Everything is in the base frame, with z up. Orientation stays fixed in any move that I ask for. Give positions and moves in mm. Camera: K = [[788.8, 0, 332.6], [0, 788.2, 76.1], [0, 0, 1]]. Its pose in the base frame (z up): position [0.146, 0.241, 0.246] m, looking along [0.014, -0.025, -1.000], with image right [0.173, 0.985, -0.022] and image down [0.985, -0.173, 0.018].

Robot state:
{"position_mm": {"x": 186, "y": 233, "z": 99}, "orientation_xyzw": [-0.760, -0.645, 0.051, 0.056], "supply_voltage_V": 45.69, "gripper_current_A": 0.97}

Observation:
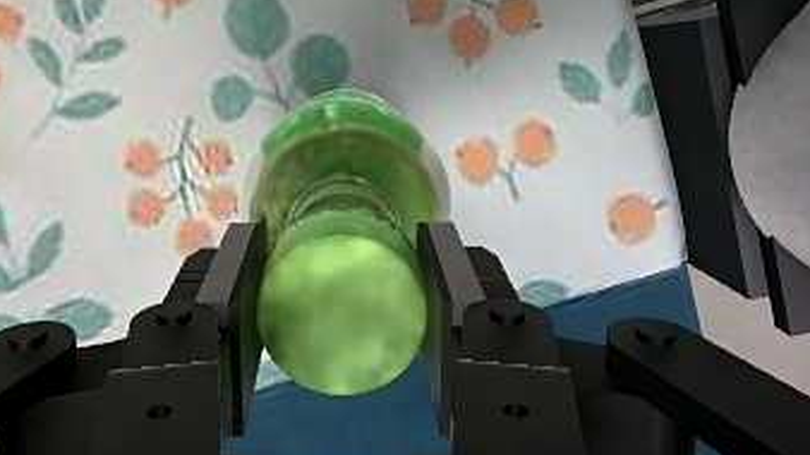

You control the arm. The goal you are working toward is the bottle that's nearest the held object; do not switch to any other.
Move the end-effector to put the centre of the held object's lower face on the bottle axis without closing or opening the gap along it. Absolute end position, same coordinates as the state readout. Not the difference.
{"x": 186, "y": 233, "z": 99}
